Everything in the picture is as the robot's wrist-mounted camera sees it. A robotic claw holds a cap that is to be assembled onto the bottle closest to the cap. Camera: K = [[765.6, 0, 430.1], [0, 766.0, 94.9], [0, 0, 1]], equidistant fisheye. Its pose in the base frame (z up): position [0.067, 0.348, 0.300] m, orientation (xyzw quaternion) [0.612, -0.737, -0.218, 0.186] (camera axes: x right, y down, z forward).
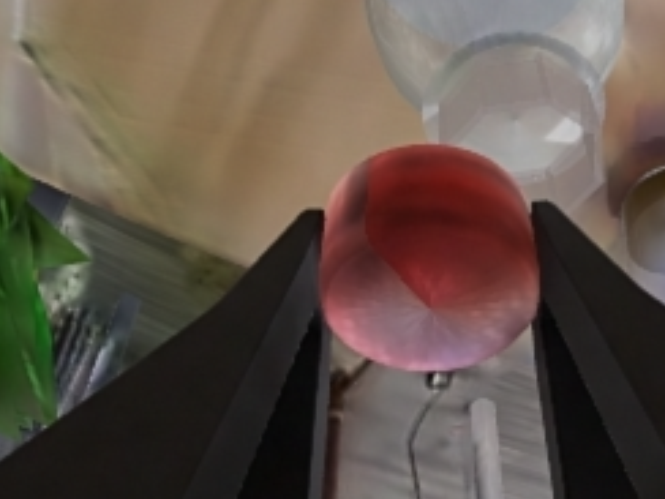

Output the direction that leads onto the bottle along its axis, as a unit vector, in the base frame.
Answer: [0.00, 0.00, -1.00]
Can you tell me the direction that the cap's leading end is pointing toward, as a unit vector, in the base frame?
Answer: [0.00, 0.02, -1.00]
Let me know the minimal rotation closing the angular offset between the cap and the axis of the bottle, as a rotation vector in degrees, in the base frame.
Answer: [-1, 0, 0]
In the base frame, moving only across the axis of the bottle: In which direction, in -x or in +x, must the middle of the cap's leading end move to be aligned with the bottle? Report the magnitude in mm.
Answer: +x, 4.5 mm
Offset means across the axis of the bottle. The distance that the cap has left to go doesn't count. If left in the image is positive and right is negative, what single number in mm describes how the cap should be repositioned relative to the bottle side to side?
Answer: -15.5 mm
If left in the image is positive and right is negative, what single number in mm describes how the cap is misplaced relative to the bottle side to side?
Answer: +15.5 mm
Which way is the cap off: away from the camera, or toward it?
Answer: away
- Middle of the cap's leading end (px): (428, 227)
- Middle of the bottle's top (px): (523, 168)
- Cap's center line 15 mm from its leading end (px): (431, 298)
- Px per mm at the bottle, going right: 6.4
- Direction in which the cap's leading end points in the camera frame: [-0.03, -0.54, 0.84]
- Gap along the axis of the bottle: 5.3 mm
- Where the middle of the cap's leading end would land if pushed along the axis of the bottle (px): (428, 204)
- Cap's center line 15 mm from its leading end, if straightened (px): (428, 298)
